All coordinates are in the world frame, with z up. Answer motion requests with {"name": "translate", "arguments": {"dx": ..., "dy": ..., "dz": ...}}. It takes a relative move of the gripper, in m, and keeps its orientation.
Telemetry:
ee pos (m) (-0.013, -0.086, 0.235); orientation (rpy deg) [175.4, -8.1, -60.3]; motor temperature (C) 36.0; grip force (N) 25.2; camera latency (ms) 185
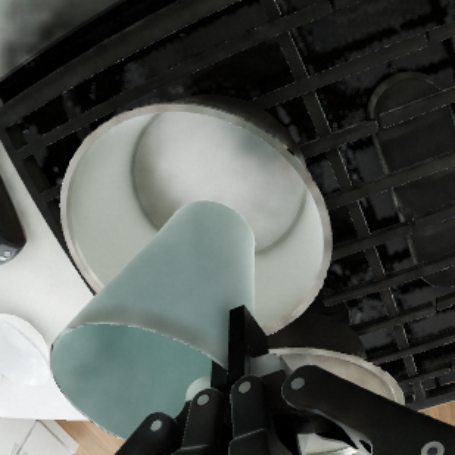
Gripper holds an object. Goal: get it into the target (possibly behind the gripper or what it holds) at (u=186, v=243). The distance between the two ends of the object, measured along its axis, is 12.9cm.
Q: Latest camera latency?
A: 185 ms

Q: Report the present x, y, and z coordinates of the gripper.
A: (-0.013, -0.086, 0.235)

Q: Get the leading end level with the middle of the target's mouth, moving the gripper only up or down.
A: {"name": "translate", "arguments": {"dx": 0.000, "dy": 0.000, "dz": -0.003}}
